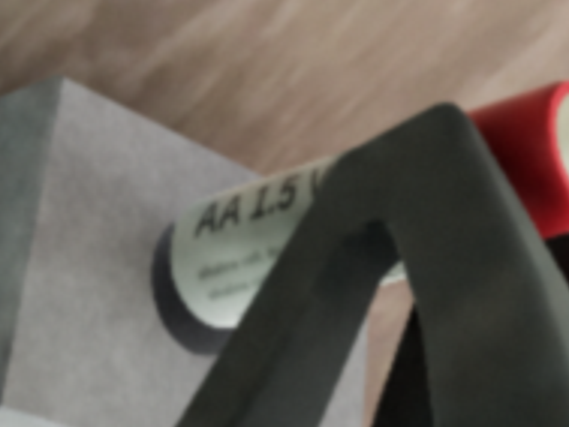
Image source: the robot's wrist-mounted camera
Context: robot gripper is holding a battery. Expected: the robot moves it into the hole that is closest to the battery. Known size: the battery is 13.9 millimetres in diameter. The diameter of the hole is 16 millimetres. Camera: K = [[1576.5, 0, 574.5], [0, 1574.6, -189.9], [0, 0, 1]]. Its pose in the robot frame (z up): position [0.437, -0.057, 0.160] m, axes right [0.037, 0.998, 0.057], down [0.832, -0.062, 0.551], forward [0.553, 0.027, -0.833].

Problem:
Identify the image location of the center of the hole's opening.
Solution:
[203, 283]

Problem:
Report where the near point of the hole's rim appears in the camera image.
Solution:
[153, 299]

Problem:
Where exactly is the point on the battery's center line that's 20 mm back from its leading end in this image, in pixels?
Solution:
[355, 219]

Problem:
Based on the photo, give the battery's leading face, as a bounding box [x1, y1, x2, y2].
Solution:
[166, 199, 258, 329]

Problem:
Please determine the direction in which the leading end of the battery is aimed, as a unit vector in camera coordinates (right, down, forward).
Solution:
[-0.83, 0.35, 0.43]

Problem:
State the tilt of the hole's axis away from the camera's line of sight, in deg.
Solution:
47

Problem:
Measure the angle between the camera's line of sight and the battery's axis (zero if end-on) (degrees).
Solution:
47

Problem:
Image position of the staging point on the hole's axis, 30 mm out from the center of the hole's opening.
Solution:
[410, 221]

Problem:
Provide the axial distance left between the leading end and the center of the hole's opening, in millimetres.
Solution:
8.4

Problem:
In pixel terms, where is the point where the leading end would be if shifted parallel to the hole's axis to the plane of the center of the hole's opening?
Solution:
[158, 280]

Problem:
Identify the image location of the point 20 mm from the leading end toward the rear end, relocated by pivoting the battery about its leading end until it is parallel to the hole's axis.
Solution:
[357, 219]

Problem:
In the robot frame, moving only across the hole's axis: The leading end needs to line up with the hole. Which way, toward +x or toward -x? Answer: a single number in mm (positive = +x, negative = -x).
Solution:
+4.9

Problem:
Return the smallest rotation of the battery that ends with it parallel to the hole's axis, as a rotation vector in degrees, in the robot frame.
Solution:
[0, 0, 0]

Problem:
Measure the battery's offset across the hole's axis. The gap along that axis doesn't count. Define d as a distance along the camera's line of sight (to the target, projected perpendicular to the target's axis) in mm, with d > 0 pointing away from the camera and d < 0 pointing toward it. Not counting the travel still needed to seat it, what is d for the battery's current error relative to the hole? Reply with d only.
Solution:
-6.7

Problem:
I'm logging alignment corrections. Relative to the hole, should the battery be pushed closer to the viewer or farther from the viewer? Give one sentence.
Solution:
It should be pushed farther from the viewer.

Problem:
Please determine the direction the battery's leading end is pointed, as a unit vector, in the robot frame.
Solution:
[0.50, -0.84, -0.21]

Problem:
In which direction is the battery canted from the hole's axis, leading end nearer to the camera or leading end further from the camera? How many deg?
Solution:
1 degree further

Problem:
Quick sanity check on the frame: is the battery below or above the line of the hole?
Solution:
Above

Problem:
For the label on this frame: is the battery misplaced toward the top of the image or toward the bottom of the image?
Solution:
Top
